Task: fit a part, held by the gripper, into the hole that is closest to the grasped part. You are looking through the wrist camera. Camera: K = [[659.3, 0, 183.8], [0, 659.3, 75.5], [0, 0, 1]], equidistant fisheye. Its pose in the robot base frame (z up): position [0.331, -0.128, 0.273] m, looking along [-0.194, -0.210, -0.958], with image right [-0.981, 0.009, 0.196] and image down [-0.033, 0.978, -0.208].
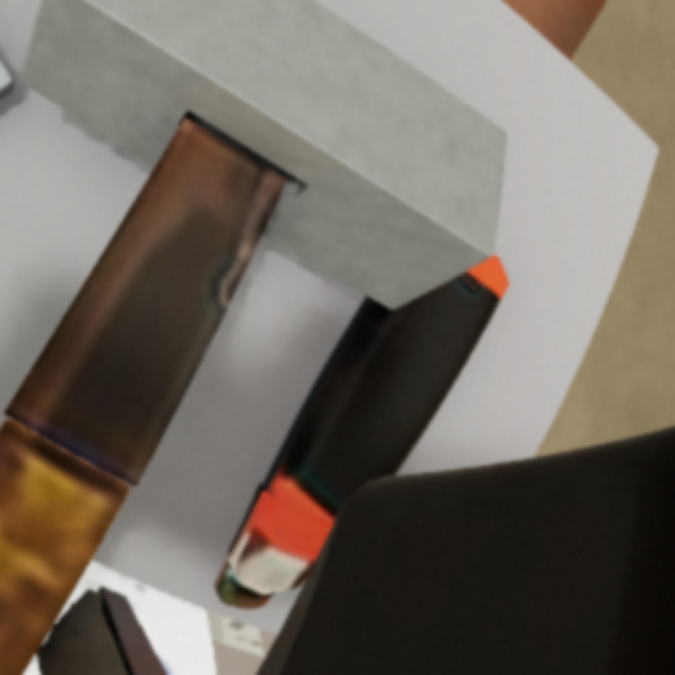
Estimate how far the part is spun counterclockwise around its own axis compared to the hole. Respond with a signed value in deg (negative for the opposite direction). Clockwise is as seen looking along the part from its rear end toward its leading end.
1

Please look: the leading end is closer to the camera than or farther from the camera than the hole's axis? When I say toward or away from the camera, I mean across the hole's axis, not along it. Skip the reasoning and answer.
closer

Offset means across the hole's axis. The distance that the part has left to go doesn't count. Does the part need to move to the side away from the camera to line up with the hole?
Yes

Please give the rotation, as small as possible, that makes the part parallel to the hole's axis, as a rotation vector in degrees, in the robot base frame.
[4, -3, 0]

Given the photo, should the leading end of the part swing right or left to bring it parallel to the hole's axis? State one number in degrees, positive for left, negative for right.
1

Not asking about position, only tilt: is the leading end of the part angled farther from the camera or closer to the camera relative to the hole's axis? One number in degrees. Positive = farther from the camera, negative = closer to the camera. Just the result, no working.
-5

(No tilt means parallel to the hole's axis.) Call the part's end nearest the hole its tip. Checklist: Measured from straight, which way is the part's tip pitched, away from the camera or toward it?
The tip is pitched 5° toward the camera.

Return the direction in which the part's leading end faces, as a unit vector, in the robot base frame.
[-0.52, -0.78, -0.35]
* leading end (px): (235,150)
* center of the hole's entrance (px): (242,156)
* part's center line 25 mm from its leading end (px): (178,258)
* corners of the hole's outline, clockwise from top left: (187,109), (309,185), (294,199), (176,126)
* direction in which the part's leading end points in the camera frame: [0.43, -0.67, 0.60]
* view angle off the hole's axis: 52°
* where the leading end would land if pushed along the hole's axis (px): (237,147)
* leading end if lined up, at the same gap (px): (241,158)
